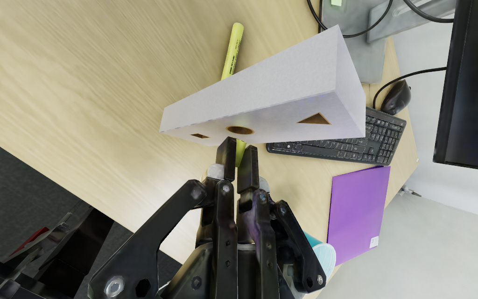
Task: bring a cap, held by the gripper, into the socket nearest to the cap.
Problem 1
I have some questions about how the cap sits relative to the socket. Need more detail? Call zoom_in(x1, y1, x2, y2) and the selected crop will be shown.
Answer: zoom_in(170, 80, 270, 180)
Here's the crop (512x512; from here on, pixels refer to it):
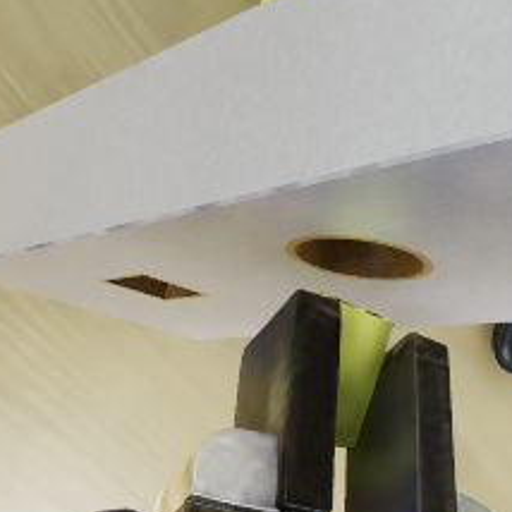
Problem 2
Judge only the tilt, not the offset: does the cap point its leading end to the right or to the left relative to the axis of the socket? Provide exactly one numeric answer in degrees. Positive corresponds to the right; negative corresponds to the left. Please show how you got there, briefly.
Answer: Leading end at (355, 306)
10 mm back along its center line: (333, 360)
If it were straight, that would be at (347, 364)
The difference has a component of 14.2 px to the left
At about 5.89 px/mm, that's 14.2 / 5.89 = 2.4 mm
Its tail end leans asin(2.4 / 10) = 14° that way, so its leading end points to the right
Answer: +14
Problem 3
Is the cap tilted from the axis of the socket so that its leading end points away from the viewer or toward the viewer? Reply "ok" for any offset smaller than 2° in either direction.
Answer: Toward
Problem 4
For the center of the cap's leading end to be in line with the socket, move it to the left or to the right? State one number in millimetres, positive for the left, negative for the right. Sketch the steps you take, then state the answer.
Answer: Leading end at (355, 306), socket at (359, 259)
Gap along the axis ≈ 7.0 mm
Pushed straight in, it lands at (360, 266)
Its miss has a component of 2.0 px to the right
Scale that way ≈ 5.91 px/mm
Offset = 2.0 / 5.91 = 0.3 mm
Answer: +0.3
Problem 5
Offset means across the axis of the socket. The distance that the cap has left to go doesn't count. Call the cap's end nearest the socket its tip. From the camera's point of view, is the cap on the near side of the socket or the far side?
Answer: The far side.
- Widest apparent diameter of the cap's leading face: 87 px
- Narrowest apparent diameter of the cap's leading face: 4 px
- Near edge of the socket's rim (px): (362, 240)
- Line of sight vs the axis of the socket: 74°
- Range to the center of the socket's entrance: 14.5 cm
